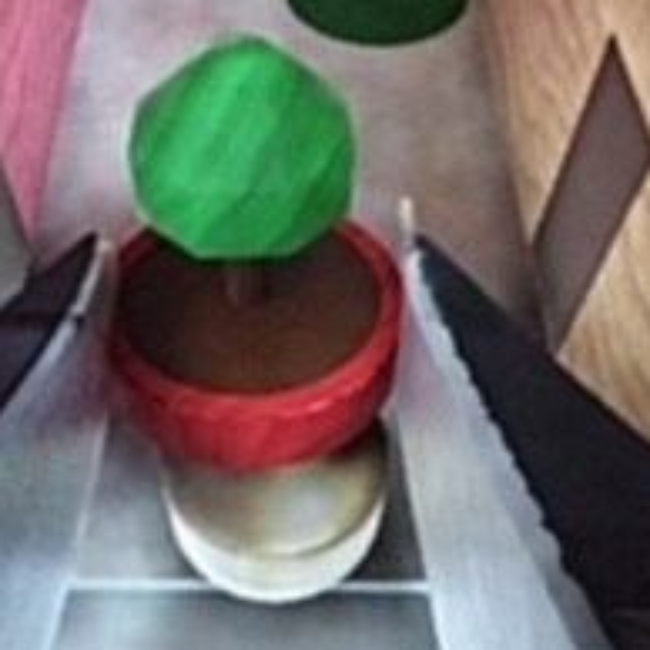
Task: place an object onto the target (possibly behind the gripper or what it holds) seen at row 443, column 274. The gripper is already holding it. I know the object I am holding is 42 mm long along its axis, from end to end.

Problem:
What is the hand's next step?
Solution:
Tilt the object's tail end 7.2 deg toward the camera, pivoting on its leading end. Shift the object 2.6 mm right and 11.5 mm toward the camera. Then push it straight on.

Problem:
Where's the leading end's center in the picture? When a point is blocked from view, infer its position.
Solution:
[252, 347]

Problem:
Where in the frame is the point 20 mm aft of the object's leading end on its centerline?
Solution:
[246, 230]

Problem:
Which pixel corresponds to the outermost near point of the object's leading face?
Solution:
[254, 470]

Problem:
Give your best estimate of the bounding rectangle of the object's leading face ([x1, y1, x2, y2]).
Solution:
[107, 250, 398, 470]

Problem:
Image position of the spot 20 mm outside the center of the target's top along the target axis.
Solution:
[274, 356]

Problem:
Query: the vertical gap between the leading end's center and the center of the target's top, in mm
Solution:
4.9 mm

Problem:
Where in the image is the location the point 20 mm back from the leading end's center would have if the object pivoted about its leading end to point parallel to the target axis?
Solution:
[248, 246]

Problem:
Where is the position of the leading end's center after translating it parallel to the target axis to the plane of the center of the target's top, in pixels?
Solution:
[253, 368]

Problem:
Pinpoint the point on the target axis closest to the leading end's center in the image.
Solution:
[274, 424]
